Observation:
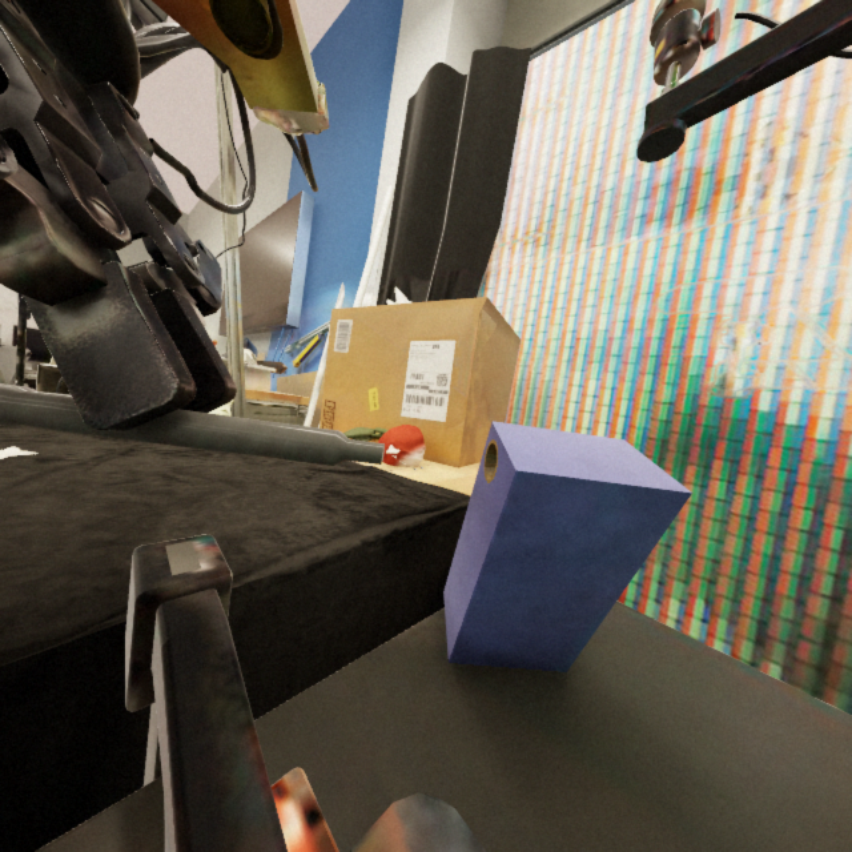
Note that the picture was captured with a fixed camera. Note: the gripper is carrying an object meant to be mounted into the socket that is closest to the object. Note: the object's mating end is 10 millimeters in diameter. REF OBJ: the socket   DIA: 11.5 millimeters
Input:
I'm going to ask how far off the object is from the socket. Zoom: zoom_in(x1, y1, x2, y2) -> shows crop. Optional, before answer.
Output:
zoom_in(260, 250, 560, 550)
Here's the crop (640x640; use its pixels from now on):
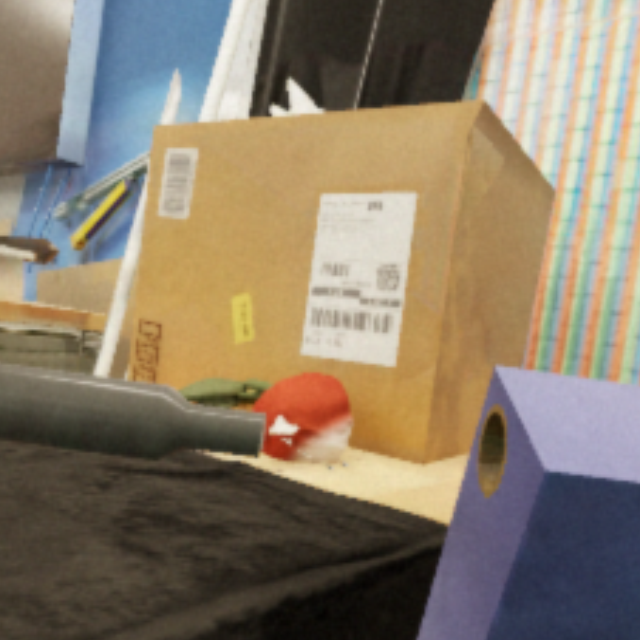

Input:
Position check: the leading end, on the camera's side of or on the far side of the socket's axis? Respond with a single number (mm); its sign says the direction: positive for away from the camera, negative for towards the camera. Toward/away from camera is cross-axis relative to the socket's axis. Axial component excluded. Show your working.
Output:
Leading end at (262, 435), socket at (491, 450)
Gap along the axis ≈ 33.8 mm
Pushed straight in, it lands at (507, 467)
Its miss has a component of 17.8 px towards the camera
Scale that way ≈ 2.25 px/mm
Offset = 17.8 / 2.25 = 7.9 mm
Final answer: -7.9
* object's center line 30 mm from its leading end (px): (33, 405)
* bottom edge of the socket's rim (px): (487, 489)
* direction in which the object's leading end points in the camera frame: [0.99, 0.14, 0.06]
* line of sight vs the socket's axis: 72 deg
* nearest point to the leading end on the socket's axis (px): (267, 421)
